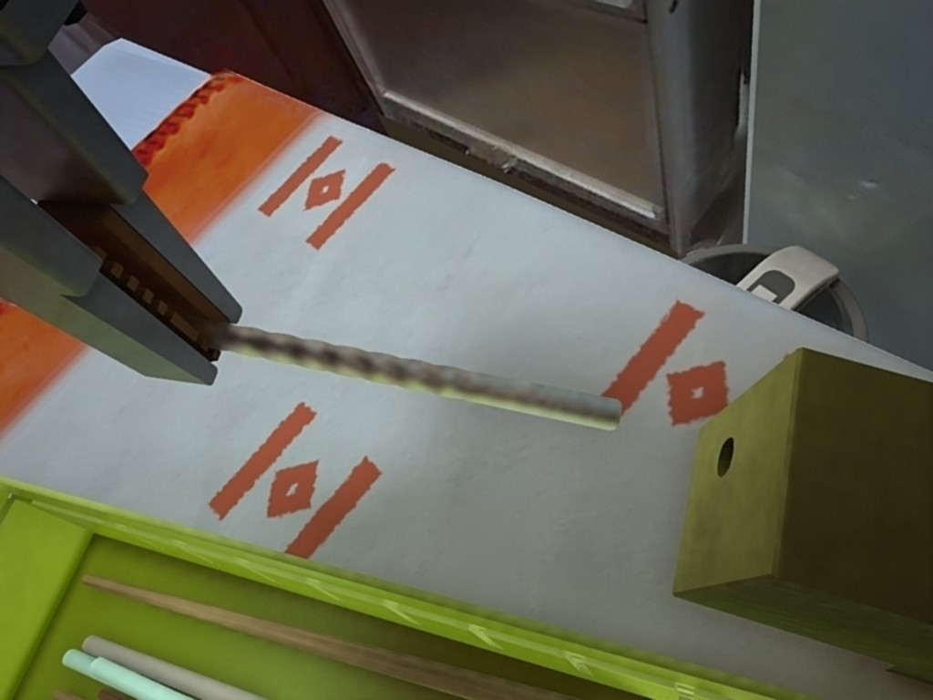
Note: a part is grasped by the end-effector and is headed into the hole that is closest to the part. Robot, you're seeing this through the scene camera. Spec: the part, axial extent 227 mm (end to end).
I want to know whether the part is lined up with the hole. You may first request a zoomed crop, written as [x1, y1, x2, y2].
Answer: [500, 260, 820, 580]
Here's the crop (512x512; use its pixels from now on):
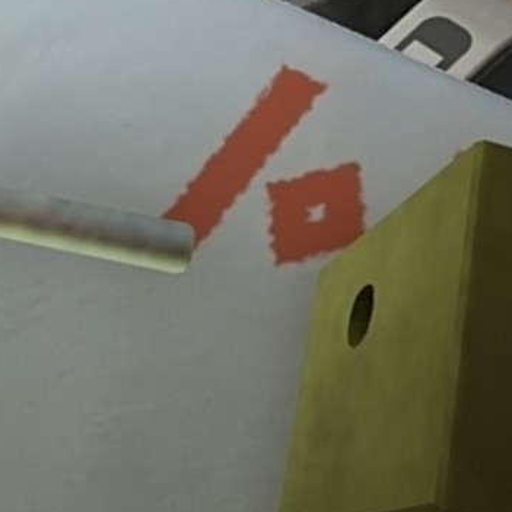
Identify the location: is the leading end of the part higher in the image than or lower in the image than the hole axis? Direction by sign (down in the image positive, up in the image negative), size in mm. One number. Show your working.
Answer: Leading end at (190, 250), hole at (360, 315)
Gap along the axis ≈ 20.3 mm
Pushed straight in, it lands at (368, 301)
Its miss has a component of 15.7 px up in the image
Scale that way ≈ 8.93 px/mm
Offset = 15.7 / 8.93 = 1.8 mm
So: -1.8
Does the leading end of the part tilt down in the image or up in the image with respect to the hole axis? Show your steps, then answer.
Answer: Leading end at (190, 250)
10 mm back along its center line: (103, 232)
If it were straight, that would be at (104, 225)
The difference has a component of 7.0 px down in the image
At about 8.78 px/mm, that's 7.0 / 8.78 = 0.8 mm
Its back end leans asin(0.8 / 10) = 5° that way, so its leading end points up in the image
So: Up
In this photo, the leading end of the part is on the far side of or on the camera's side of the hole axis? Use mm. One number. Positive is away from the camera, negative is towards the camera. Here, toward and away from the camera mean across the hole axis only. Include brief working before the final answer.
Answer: Leading end at (190, 250), hole at (360, 315)
Gap along the axis ≈ 20.3 mm
Pushed straight in, it lands at (368, 301)
Its miss has a component of 4.3 px towards the camera
Scale that way ≈ 2.87 px/mm
Offset = 4.3 / 2.87 = 1.5 mm
So: -1.5
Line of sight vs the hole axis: 73°
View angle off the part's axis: 84°
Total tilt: 5°
